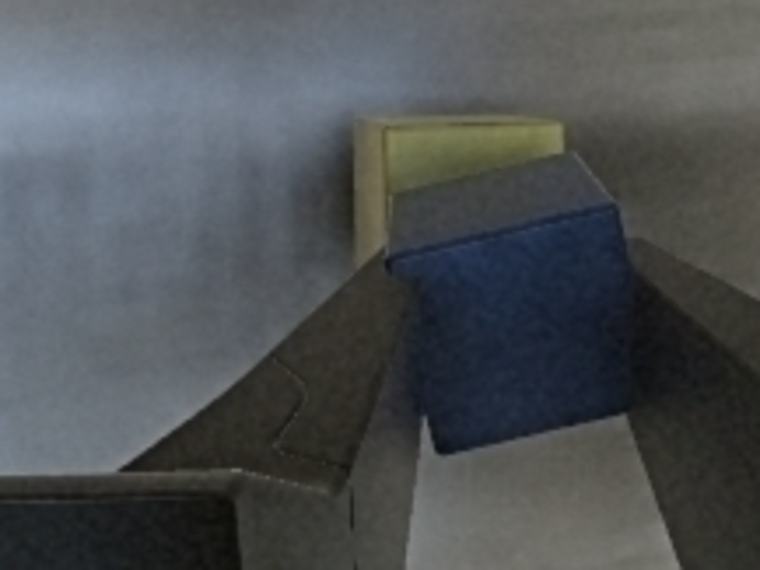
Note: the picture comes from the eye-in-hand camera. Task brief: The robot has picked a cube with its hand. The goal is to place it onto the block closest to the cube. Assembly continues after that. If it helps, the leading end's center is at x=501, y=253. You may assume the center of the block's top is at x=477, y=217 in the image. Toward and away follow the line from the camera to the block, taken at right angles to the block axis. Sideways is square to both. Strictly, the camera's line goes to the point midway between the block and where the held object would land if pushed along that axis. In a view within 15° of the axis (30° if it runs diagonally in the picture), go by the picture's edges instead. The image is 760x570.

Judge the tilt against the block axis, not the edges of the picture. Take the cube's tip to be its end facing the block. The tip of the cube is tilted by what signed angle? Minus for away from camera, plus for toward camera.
-7.1°
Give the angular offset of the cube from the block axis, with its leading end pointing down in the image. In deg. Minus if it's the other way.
-13.6
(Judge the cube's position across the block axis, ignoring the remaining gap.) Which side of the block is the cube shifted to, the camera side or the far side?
The far side, 3 mm.
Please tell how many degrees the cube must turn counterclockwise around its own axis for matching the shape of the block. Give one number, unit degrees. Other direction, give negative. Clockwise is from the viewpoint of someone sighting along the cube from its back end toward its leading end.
-14.2
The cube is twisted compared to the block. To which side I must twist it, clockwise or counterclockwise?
Clockwise
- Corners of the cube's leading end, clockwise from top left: x=388, y=192, x=574, y=147, x=611, y=313, x=431, y=355
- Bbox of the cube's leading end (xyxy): [388, 147, 611, 355]
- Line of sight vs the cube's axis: 20.2°
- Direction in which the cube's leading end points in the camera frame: [-0.02, -0.18, 0.98]
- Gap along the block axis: 8 mm
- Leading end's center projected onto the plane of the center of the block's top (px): x=484, y=243
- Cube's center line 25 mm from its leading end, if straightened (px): x=575, y=297
